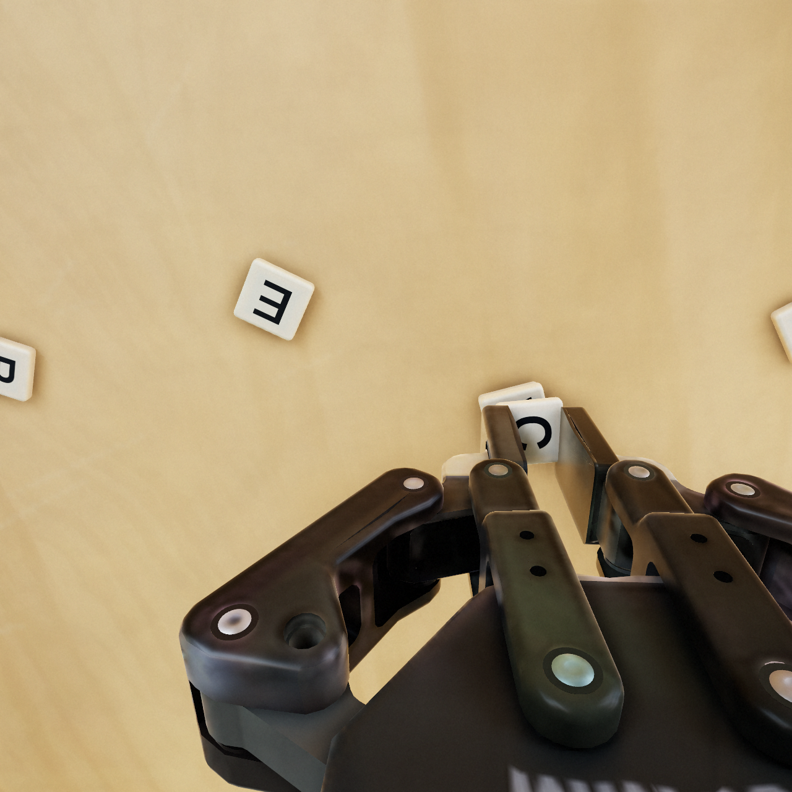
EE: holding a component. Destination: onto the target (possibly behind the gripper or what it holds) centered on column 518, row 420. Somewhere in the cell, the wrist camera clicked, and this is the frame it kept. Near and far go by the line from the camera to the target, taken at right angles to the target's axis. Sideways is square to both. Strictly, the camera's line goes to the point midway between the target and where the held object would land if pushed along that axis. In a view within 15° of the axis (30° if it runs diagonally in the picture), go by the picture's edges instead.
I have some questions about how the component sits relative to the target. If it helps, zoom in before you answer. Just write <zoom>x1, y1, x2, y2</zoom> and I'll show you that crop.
<zoom>450, 350, 610, 510</zoom>
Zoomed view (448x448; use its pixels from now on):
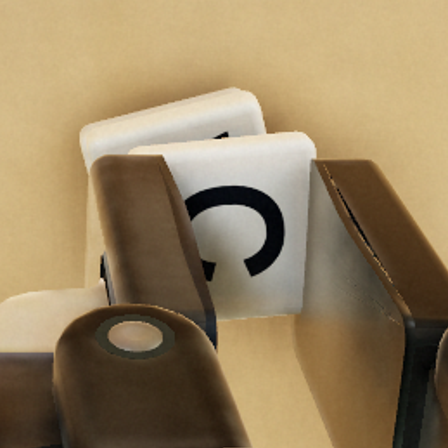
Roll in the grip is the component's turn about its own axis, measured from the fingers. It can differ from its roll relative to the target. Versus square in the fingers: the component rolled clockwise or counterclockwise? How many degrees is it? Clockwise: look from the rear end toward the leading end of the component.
6 degrees counterclockwise
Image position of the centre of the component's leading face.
(220, 223)
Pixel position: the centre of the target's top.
(190, 198)
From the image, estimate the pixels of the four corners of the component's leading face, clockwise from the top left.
(123, 145), (308, 127), (315, 300), (135, 316)
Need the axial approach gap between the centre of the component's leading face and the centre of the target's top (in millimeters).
7.6
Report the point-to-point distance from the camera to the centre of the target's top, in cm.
18.2 cm
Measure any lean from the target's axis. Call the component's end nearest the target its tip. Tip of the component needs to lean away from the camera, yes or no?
No
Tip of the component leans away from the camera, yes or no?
Yes
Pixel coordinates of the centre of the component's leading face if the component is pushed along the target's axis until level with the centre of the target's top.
(209, 190)
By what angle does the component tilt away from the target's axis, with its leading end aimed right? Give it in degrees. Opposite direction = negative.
-3
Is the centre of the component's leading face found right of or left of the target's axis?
right
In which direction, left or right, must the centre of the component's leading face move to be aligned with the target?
left
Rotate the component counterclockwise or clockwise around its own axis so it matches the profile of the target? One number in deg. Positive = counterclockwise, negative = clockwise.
+10
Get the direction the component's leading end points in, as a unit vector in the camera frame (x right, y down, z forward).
[0.05, -0.26, 0.96]
